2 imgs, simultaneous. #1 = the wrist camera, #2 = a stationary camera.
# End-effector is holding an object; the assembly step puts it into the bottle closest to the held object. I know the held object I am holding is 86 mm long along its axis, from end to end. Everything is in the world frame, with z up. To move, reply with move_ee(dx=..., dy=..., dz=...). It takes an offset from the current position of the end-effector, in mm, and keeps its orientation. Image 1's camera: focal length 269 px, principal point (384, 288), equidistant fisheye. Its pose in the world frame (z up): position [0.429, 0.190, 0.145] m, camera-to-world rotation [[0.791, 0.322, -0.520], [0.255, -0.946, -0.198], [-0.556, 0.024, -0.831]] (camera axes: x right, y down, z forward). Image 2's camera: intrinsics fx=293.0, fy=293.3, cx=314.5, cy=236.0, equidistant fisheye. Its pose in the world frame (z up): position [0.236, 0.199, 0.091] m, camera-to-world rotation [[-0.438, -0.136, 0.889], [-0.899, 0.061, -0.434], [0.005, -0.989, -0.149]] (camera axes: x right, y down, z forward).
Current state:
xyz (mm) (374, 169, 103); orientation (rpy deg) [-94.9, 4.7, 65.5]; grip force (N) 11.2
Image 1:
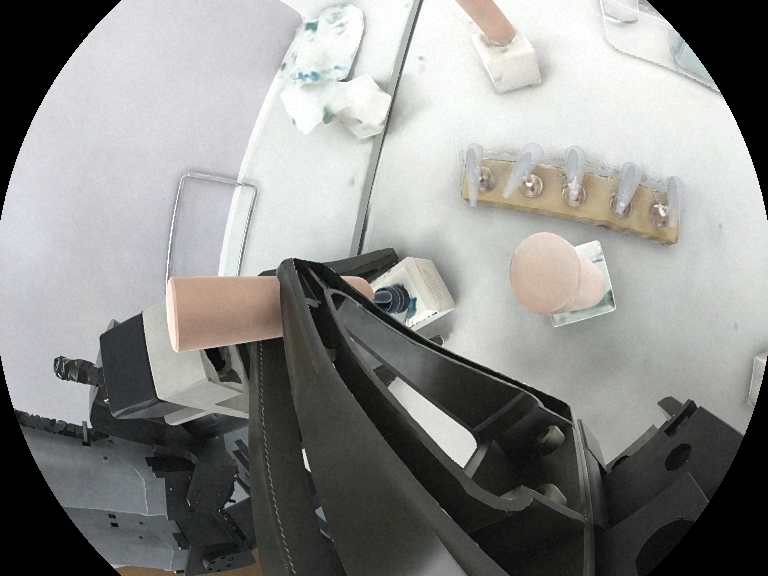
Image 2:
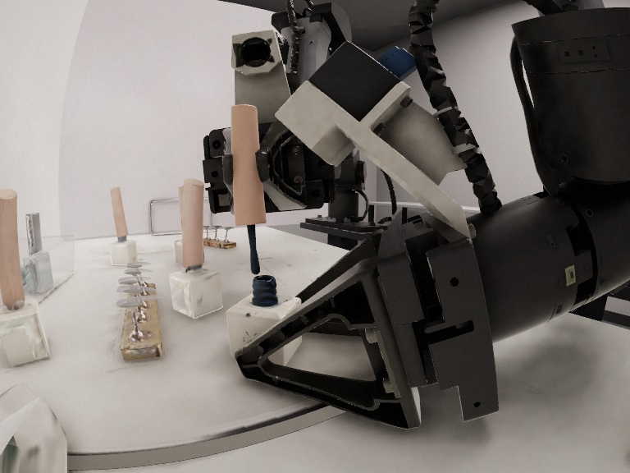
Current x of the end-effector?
374 mm
